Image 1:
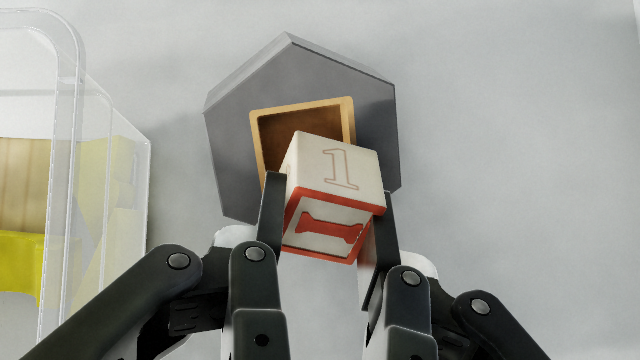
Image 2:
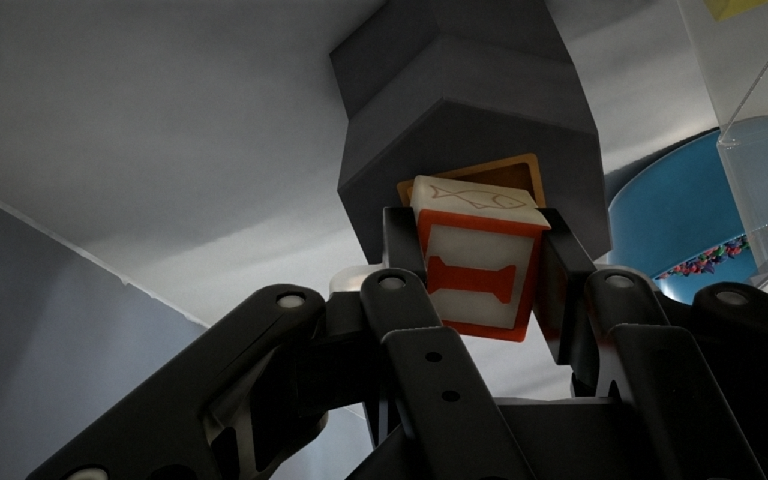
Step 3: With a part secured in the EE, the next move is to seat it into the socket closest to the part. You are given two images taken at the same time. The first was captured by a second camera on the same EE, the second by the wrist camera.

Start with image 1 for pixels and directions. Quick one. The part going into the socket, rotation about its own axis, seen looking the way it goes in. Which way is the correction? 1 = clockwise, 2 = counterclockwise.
2
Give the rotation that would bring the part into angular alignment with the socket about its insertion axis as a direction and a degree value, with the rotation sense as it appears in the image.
anticlockwise 25 deg
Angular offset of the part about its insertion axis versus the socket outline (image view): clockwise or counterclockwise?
clockwise
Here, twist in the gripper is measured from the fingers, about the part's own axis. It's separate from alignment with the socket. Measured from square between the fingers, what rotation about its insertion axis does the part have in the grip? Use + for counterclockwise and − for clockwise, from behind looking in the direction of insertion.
-7°
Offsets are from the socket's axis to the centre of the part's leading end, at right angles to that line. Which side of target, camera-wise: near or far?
Far.
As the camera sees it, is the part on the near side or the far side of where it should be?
the far side
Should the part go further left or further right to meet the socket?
left
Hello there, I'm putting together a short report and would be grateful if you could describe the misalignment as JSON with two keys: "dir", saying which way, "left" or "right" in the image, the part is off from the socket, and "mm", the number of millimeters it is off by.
{"dir": "right", "mm": 3}
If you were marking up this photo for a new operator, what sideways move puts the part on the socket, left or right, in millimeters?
Left, 3 mm
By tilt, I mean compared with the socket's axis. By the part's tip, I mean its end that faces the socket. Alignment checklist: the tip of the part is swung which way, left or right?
right
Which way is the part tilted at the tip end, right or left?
Right
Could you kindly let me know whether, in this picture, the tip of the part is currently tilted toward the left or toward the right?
The tip is tilted toward the right.
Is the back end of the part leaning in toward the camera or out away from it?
away
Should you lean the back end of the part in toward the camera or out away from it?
toward
